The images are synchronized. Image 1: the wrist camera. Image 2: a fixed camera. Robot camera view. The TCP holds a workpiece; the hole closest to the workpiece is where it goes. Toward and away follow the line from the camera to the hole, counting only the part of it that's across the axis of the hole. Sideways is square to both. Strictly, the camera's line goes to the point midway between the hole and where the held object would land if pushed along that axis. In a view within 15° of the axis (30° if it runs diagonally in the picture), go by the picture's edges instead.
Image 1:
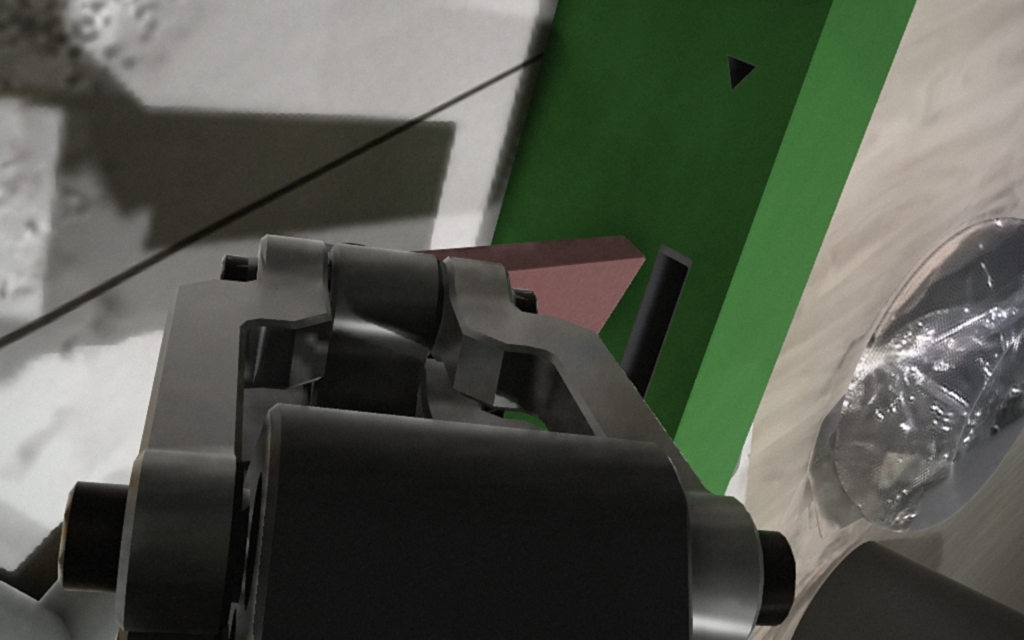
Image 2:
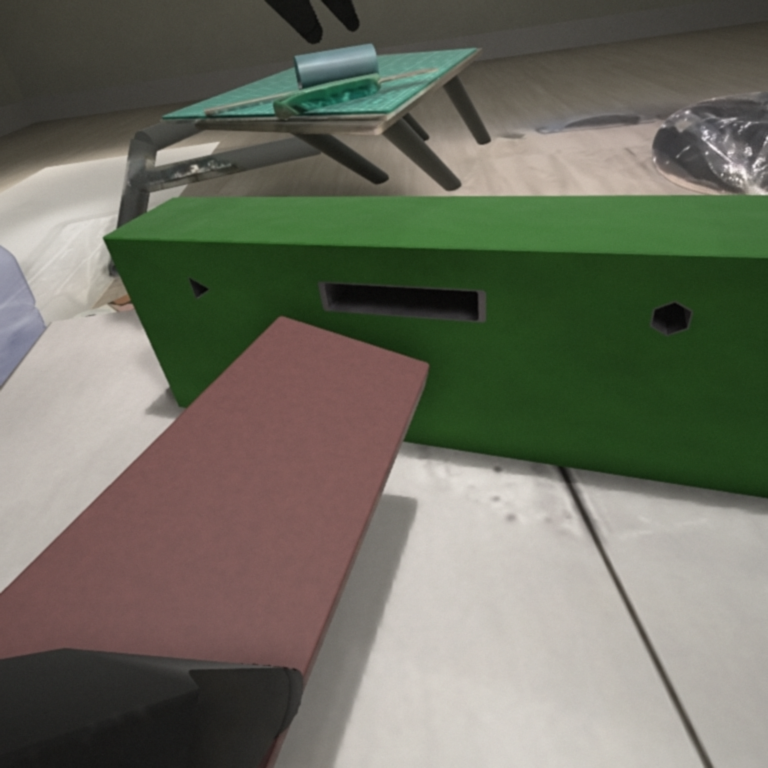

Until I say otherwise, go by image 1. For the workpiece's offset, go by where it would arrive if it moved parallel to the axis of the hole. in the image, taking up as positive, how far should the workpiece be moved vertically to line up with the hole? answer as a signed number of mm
-7.6 mm
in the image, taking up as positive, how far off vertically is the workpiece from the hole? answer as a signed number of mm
+7.6 mm
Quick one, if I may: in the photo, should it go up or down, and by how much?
Down, 7.6 mm
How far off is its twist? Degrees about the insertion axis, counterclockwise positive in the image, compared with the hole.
-15
